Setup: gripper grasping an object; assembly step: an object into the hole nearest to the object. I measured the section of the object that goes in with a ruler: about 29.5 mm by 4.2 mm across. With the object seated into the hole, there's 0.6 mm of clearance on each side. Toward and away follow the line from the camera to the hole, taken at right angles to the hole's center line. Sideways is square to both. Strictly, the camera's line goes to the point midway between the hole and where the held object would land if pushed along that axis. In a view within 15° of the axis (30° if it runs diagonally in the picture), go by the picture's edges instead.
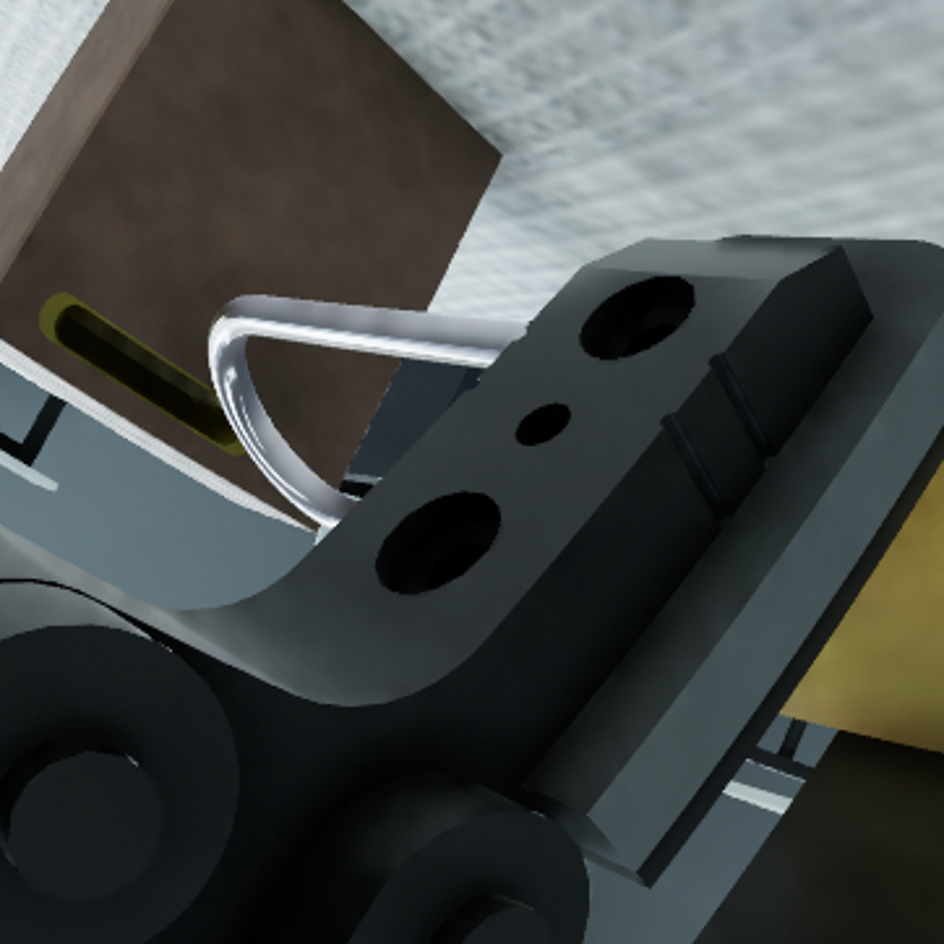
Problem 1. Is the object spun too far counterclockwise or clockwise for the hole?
Clockwise

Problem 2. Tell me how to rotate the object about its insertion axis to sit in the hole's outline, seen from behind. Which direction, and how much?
Counterclockwise, 31 degrees

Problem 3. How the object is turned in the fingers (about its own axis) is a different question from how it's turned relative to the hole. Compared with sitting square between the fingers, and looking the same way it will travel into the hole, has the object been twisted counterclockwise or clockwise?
clockwise

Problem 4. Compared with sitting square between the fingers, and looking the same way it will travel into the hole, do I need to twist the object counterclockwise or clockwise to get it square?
counterclockwise
